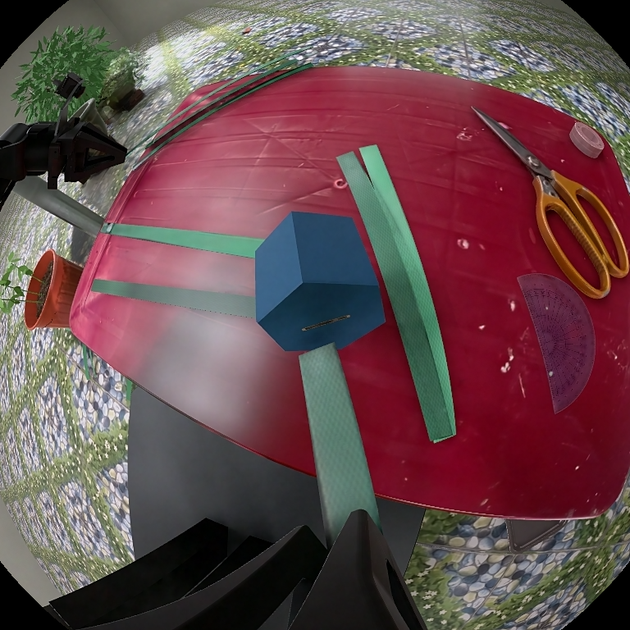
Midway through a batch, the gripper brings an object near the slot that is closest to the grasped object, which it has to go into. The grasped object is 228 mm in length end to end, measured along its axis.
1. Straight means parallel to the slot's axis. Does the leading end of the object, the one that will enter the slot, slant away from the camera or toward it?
away

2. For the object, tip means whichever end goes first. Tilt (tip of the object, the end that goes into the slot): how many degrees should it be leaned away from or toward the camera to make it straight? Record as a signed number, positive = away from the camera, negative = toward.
-15°

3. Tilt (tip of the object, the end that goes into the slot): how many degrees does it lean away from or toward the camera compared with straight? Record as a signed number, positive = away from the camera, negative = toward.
15°

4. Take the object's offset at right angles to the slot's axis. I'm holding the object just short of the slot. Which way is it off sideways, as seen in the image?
Left.

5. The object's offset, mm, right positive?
-5.5 mm

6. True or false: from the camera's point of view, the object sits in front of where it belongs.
False

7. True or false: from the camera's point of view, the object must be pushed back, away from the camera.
False

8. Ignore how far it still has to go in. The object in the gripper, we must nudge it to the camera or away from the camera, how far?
To the camera, 8.9 mm.
